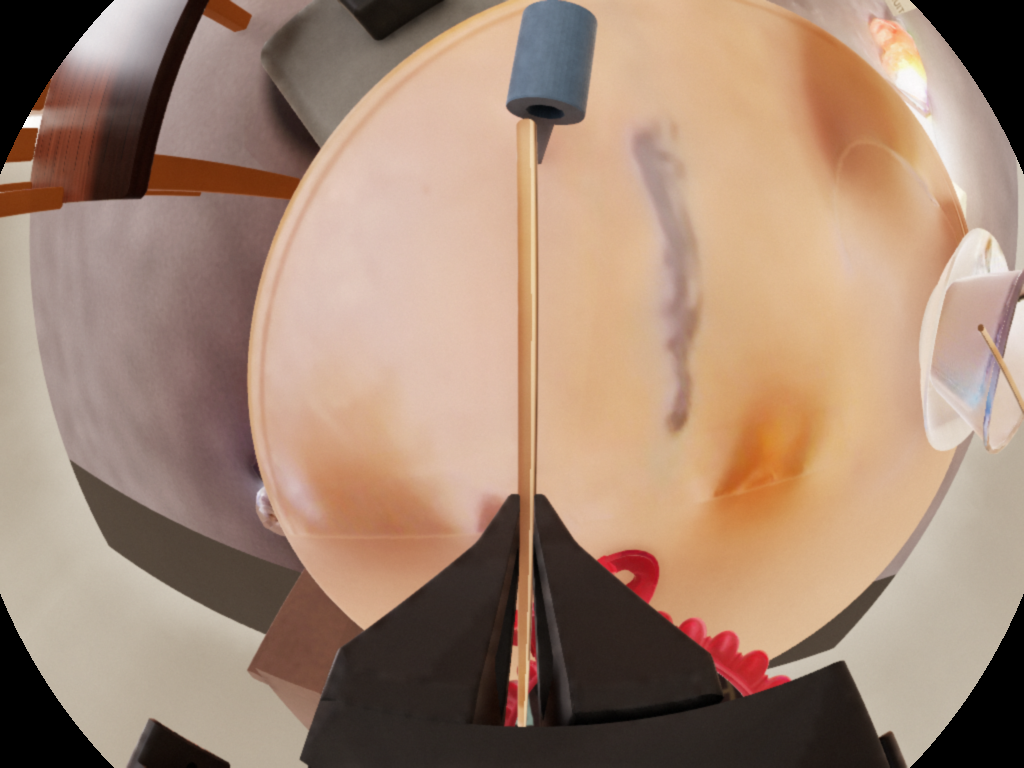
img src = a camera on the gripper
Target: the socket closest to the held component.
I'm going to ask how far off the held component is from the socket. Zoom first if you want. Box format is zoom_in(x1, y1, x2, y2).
zoom_in(490, 90, 610, 210)
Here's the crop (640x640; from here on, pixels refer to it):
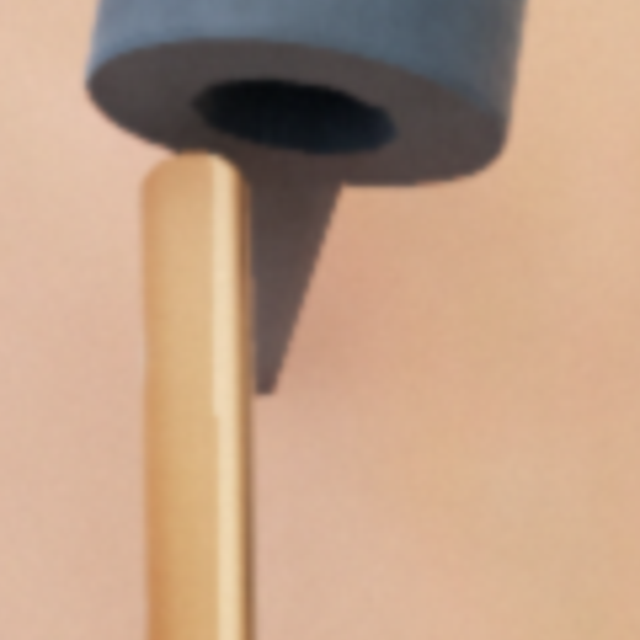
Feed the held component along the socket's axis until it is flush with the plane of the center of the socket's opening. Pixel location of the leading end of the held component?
x=198, y=142
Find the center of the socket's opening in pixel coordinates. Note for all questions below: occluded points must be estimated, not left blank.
x=294, y=117
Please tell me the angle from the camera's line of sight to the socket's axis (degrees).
69.4°
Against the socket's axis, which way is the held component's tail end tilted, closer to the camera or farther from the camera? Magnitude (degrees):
Closer, 11.0°
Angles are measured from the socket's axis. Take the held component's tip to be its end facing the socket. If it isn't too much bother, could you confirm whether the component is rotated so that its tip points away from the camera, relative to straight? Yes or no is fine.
Yes
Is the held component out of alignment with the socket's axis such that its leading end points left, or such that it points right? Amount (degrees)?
Left, 8.4°
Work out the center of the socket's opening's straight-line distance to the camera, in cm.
11.0 cm
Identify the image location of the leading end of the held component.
x=193, y=172
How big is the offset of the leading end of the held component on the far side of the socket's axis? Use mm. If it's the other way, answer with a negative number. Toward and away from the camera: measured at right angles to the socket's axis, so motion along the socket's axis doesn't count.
6.2
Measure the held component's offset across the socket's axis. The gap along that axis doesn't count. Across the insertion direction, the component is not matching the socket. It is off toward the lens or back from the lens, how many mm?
Back from the lens, 6.2 mm.
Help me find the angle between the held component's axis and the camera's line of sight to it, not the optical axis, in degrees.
60.4°
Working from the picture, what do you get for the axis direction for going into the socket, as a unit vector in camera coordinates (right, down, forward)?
[0.14, -0.93, -0.35]
